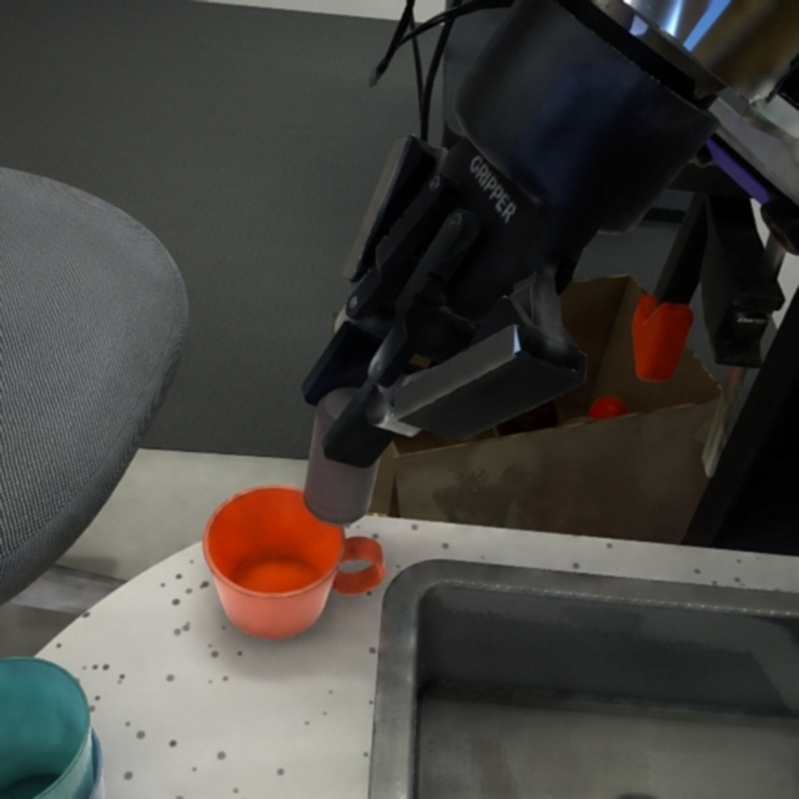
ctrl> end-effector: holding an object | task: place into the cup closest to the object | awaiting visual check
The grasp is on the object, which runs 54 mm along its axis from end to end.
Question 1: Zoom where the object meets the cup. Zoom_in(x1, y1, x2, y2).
zoom_in(180, 380, 550, 750)
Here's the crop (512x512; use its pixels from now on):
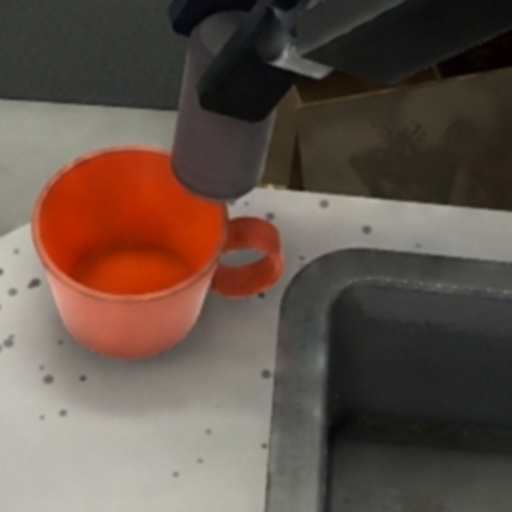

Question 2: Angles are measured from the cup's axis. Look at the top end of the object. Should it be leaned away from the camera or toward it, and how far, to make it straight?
Toward the camera, 5 degrees

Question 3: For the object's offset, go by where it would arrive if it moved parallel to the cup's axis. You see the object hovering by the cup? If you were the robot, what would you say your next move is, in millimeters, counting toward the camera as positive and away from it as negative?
+12 mm

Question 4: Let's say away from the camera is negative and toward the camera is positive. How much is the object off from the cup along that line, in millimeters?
-12 mm

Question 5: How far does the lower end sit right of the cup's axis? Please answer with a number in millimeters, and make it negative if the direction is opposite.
24

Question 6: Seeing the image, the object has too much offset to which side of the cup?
The right

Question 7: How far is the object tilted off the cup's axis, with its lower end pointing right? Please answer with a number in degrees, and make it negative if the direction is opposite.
-5

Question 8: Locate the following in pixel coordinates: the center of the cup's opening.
(131, 218)

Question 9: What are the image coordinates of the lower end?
(214, 174)

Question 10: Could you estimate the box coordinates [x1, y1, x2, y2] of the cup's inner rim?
[39, 150, 222, 294]

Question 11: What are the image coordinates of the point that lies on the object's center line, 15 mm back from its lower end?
(221, 138)

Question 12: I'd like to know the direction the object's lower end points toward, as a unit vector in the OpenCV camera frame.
[-0.18, 0.77, 0.61]

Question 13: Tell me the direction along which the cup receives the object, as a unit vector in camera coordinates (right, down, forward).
[-0.09, 0.72, 0.69]

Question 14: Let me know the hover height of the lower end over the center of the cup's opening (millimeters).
8

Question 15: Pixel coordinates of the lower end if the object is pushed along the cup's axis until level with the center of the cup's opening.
(213, 190)

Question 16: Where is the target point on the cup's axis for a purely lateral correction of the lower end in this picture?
(131, 201)

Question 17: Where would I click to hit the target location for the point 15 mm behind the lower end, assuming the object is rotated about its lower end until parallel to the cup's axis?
(217, 141)
